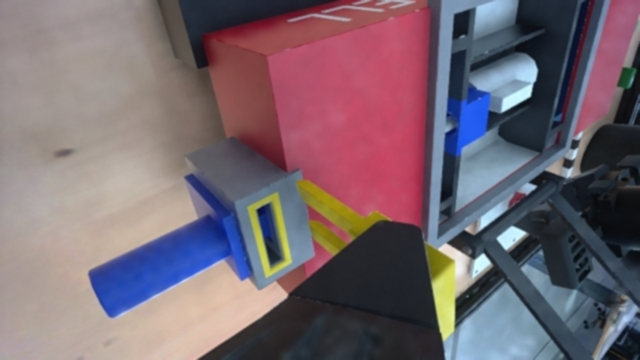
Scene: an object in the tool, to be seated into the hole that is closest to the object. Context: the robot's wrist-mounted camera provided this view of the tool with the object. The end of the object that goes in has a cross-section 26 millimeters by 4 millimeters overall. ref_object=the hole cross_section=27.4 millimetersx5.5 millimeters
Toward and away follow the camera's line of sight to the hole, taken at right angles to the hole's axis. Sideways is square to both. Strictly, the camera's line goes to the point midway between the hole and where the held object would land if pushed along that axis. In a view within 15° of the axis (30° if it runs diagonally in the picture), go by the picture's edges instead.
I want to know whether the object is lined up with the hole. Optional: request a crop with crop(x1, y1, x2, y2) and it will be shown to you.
crop(210, 70, 490, 350)
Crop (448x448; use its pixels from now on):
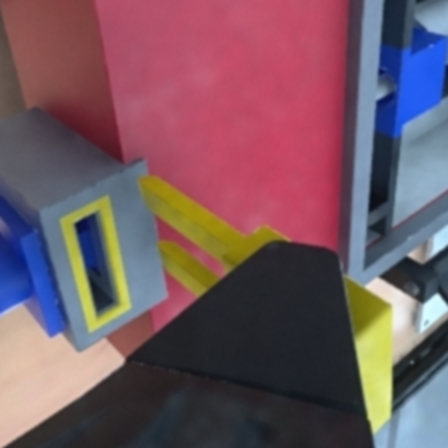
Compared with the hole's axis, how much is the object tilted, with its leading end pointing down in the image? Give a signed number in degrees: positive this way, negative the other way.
0
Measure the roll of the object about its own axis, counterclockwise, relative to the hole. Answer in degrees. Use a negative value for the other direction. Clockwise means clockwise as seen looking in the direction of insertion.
7
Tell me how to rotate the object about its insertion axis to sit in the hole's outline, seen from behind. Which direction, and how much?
Clockwise, 7 degrees
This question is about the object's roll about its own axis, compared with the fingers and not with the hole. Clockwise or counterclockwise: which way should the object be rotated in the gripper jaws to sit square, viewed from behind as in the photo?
Clockwise
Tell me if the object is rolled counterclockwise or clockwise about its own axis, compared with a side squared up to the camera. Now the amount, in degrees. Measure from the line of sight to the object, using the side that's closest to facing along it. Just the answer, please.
27° clockwise
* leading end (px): (151, 217)
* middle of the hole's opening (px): (98, 267)
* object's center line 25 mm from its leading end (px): (223, 272)
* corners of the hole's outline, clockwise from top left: (73, 224), (100, 210), (120, 305), (97, 319)
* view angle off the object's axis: 46°
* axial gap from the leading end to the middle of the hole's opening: 0.34 cm
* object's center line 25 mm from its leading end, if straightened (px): (223, 272)
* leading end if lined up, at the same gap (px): (106, 274)
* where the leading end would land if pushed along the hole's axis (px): (142, 211)
